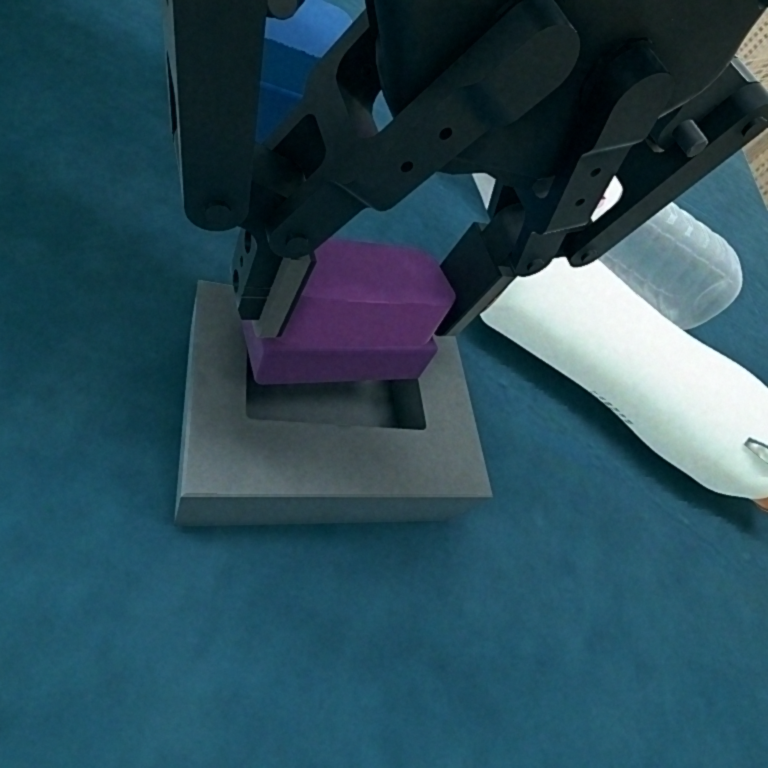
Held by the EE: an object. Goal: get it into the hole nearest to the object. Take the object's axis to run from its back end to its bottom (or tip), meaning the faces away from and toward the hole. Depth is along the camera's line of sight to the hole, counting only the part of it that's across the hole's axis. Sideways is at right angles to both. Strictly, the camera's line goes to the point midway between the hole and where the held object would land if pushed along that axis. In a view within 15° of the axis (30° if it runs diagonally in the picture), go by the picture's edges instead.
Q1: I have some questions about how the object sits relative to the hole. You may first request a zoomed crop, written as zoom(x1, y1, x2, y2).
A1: zoom(170, 190, 500, 520)
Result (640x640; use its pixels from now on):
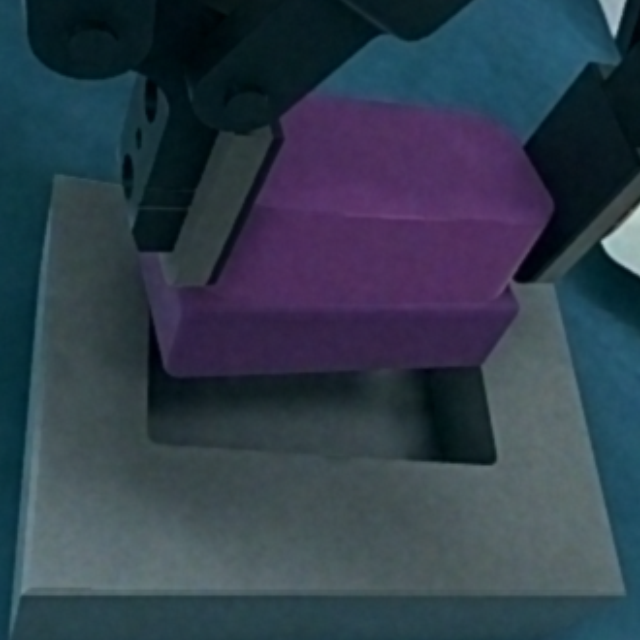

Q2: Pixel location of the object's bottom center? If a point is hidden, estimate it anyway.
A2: [318, 305]

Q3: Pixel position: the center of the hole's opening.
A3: [329, 372]

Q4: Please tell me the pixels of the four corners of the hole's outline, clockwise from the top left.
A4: [149, 273], [472, 317], [499, 466], [146, 443]

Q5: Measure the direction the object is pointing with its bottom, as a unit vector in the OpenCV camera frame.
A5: [-0.37, 0.60, 0.71]

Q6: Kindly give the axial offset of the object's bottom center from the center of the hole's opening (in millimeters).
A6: 3.4 mm

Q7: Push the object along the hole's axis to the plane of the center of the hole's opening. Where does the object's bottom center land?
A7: [313, 315]

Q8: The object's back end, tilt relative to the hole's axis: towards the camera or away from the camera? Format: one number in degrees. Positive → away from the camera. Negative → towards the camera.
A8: 6.5

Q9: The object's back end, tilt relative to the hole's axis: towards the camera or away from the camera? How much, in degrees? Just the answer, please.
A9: away, 6.5°

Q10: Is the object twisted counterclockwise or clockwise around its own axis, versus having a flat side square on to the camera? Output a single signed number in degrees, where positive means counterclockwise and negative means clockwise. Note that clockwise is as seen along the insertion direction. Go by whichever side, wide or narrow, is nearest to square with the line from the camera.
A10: 33.7

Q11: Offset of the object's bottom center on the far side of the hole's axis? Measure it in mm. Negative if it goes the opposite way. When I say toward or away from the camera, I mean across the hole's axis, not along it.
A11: 9.9

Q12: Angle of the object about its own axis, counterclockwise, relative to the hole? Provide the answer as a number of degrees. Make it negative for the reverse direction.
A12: 9.3

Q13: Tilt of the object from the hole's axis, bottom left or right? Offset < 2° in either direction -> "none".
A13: right

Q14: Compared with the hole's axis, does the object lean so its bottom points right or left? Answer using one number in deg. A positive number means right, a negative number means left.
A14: 4.4

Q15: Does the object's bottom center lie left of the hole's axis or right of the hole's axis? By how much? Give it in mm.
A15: left, 8.6 mm

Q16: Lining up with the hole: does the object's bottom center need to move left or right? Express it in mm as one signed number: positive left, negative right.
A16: -8.6
